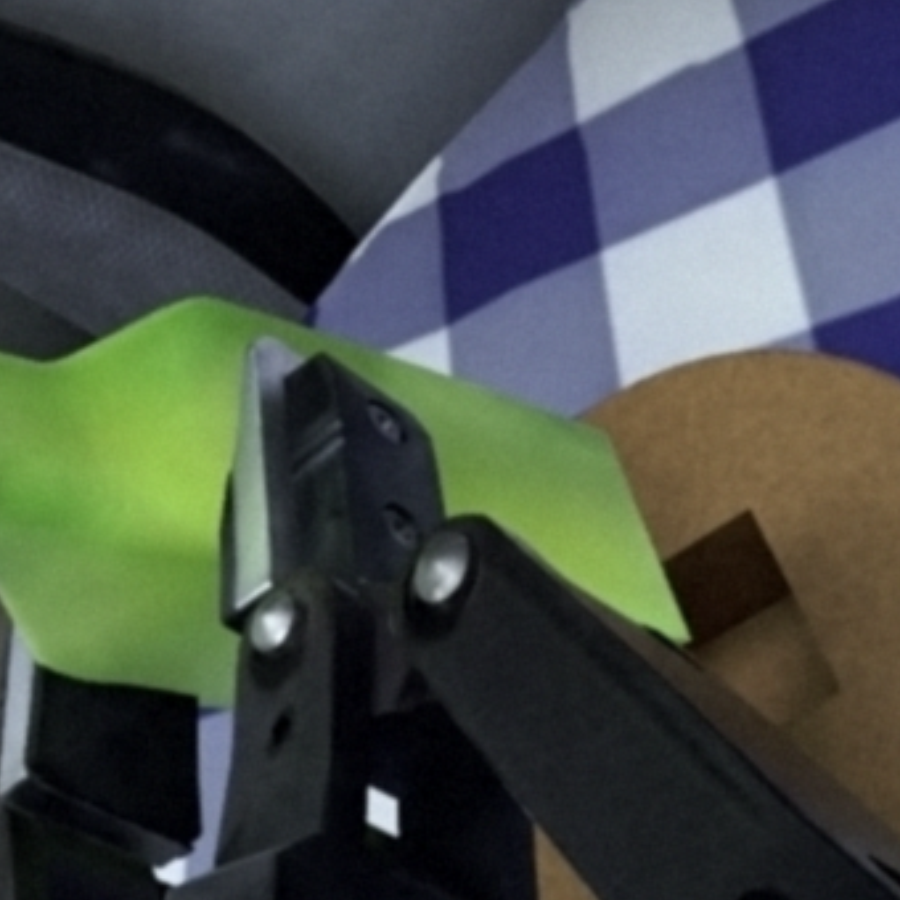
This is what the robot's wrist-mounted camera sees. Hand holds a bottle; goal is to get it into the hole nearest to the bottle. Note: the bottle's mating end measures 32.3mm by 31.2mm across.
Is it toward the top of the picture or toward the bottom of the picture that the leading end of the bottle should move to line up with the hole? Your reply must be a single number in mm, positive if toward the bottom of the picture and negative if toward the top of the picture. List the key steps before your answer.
Leading end at [561, 583], hole at [698, 651]
Gap along the axis ≈ 36.0 mm
Pushed straight in, it lands at [696, 664]
Its miss has a component of 12.0 px toward the bottom of the picture
Scale that way ≈ 6.55 px/mm
Offset = 12.0 / 6.55 = 1.8 mm
Answer: -1.8
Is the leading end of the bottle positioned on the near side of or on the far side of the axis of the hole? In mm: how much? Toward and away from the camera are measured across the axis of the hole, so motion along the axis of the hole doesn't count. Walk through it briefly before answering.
Leading end at [561, 583], hole at [698, 651]
Gap along the axis ≈ 36.0 mm
Pushed straight in, it lands at [696, 664]
Its miss has a component of 5.3 px to the near side
Scale that way ≈ 5.78 px/mm
Offset = 5.3 / 5.78 = 0.9 mm
Answer: near side, 0.9 mm
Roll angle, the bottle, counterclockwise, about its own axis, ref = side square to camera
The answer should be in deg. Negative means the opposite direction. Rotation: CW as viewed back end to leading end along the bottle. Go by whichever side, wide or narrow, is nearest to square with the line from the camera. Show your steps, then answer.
Across its leading end, its midline runs from [526, 488] to [599, 686]
Square to the camera, that would run from [578, 477] to [544, 692]
So it's rolled about 34° counterclockwise
Answer: 34
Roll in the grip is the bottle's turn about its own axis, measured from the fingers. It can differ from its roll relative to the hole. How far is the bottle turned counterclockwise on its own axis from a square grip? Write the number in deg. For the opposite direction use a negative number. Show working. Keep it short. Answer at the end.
Across its leading end, its midline runs from [526, 488] to [599, 686]
Square in the fingers, that would run from [517, 493] to [609, 681]
So it's rolled about 6° clockwise
Answer: -6
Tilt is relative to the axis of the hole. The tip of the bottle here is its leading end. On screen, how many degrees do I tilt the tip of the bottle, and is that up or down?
11°, down
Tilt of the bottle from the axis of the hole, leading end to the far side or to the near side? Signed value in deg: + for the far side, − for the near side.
8
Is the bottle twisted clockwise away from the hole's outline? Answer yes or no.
Yes
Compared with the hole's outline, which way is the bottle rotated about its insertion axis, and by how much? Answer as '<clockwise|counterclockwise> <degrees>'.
clockwise 7
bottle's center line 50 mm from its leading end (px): [327, 538]
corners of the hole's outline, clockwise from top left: [575, 616], [750, 507], [842, 691], [644, 800]
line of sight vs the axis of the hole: 35 degrees
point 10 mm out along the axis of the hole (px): [663, 629]
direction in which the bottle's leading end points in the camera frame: [0.70, 0.24, 0.67]
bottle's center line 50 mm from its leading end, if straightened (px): [326, 444]
